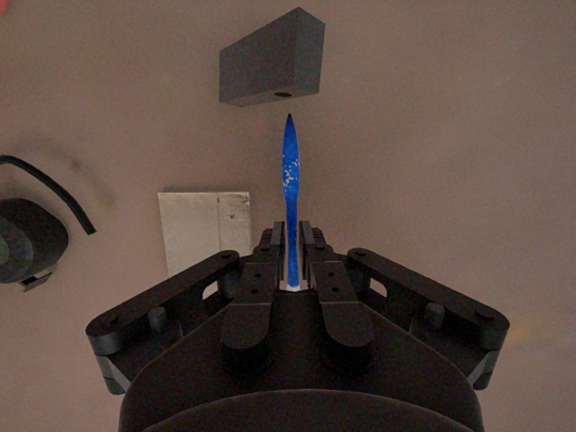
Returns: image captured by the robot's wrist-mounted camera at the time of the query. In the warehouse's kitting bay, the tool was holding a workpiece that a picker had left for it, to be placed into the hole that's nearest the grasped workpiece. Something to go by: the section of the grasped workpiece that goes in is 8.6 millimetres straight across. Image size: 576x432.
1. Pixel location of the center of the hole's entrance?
(282, 94)
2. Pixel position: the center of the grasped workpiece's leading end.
(289, 113)
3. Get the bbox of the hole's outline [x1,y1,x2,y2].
[273, 92, 291, 97]
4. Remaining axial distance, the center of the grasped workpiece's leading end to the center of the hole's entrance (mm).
8 mm
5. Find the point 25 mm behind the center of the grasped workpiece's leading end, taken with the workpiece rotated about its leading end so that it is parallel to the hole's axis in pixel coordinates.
(286, 156)
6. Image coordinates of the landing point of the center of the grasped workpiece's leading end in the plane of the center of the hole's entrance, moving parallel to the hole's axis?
(290, 97)
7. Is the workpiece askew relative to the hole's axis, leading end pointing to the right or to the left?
Left
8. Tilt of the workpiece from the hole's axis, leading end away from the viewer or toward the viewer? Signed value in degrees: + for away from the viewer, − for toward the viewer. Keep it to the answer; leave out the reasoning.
-0.5
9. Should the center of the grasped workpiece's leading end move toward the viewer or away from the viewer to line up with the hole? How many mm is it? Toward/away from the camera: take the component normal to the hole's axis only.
Can't tell exactly from this view: somewhere between 7 mm toward and 3 mm away. A closer look or another angle would help.
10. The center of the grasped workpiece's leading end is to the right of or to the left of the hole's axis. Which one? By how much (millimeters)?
5 mm right
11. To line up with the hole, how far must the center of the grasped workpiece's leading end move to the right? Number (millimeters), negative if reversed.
-5
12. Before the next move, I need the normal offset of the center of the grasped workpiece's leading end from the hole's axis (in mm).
7
